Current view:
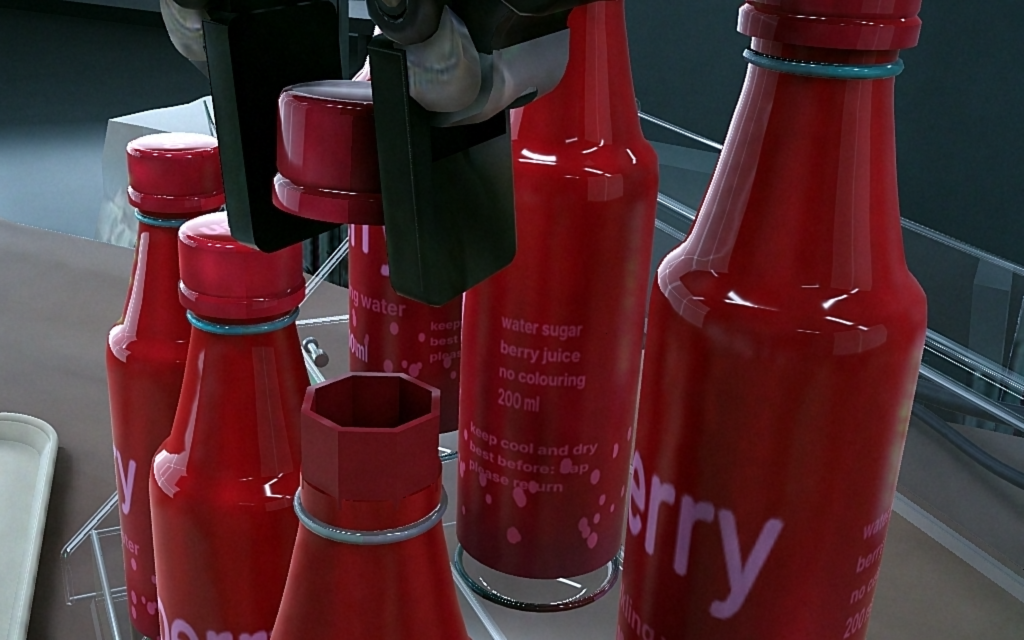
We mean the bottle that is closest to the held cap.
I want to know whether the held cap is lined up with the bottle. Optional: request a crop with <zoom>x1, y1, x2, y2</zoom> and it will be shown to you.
<zoom>50, 0, 620, 570</zoom>
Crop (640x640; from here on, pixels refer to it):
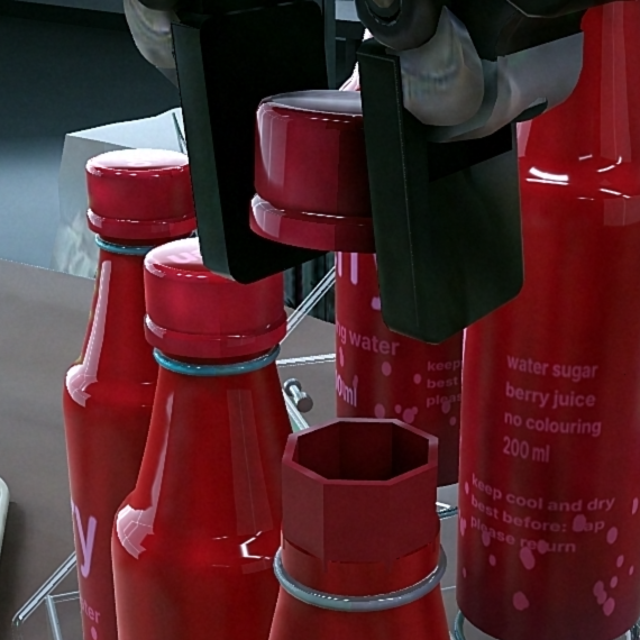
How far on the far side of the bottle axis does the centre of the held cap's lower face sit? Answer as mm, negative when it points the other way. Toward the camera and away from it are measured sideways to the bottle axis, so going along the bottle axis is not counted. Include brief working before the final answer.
Lower end at [356, 228], bottle at [361, 449]
Gap along the axis ≈ 33.3 mm
Pushed straight on, it lands at [356, 445]
Its miss has a component of 4.8 px further from the camera
Scale that way ≈ 2.95 px/mm
Offset = 4.8 / 2.95 = 1.6 mm
Answer: 1.6
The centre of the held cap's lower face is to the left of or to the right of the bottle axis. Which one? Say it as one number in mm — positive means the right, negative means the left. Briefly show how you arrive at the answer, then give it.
Lower end at [356, 228], bottle at [361, 449]
Gap along the axis ≈ 33.3 mm
Pushed straight on, it lands at [356, 445]
Its miss has a component of 5.3 px to the left
Scale that way ≈ 6.8 px/mm
Offset = 5.3 / 6.8 = 0.8 mm
Answer: -0.8
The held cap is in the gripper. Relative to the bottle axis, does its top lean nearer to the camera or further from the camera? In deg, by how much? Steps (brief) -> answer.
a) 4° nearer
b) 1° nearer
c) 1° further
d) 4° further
Lower end at [356, 228]
10 mm back along its center line: [359, 157]
If it were straight, that would be at [357, 157]
The difference has a component of 1.1 px further from the camera
At about 1.69 px/mm, that's 1.1 / 1.69 = 0.7 mm
Its top leans asin(0.7 / 10) = 4° that way, so its lower end points nearer to the camera
Answer: d
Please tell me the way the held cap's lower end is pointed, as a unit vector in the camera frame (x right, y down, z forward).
[-0.07, 0.95, 0.30]
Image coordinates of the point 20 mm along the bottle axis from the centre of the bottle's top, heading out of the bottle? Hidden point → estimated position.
[362, 322]
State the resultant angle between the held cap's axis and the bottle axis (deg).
4°
